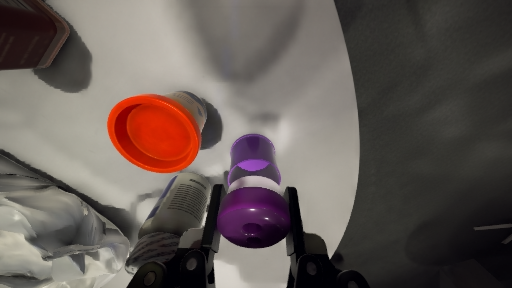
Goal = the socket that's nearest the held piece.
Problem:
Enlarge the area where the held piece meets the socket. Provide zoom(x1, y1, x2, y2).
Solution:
zoom(190, 120, 330, 260)
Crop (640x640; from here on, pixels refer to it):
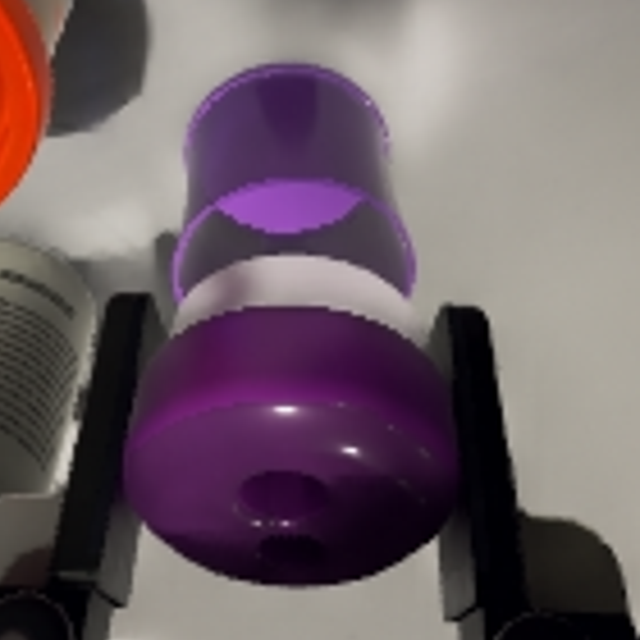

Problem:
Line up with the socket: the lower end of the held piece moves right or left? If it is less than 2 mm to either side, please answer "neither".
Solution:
neither
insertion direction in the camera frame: [-0.05, -0.48, 0.88]
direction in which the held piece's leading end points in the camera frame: [0.03, -0.56, 0.83]
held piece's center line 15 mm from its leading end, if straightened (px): (301,424)
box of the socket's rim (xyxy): [179, 183, 408, 360]
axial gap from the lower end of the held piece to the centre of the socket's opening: 15.7 mm
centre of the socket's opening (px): (294,278)

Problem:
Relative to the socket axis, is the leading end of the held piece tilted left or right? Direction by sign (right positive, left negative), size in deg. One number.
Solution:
+4.8
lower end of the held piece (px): (296,344)
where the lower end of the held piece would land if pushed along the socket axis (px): (293,277)
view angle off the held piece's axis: 51.7 degrees
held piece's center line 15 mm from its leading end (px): (292,430)
